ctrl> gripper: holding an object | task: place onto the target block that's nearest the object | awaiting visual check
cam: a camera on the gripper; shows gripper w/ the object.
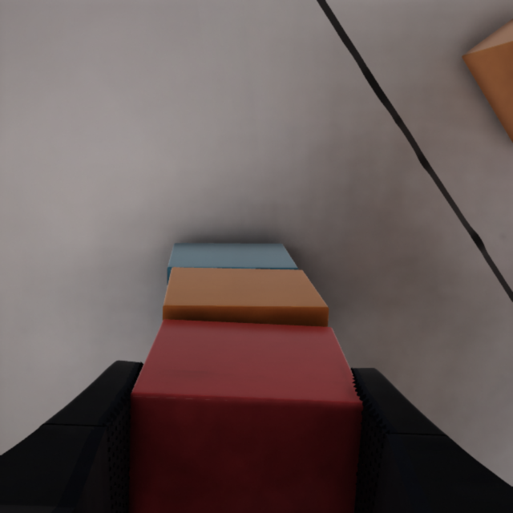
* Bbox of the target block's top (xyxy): [159, 304, 330, 460]
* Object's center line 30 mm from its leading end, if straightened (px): (253, 472)
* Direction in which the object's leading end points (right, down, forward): [-0.02, -0.21, 0.98]
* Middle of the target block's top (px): (243, 384)

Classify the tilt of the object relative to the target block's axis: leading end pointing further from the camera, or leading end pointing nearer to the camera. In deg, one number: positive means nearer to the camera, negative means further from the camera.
0
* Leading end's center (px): (243, 401)
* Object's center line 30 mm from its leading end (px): (243, 473)

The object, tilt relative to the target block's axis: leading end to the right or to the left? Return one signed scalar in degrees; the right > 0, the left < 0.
4

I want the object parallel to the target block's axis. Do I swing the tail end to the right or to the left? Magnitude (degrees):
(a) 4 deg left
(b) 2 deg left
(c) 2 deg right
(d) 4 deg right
d

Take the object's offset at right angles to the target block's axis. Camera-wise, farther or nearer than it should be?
Farther

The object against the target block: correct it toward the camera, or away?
toward the camera
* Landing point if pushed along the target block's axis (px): (243, 396)
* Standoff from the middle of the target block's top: 2.8 mm

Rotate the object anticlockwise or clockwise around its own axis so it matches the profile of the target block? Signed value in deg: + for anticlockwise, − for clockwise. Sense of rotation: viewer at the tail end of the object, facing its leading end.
1

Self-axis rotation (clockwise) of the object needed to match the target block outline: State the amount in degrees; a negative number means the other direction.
-1

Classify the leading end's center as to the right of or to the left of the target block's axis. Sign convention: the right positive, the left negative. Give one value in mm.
-0.6
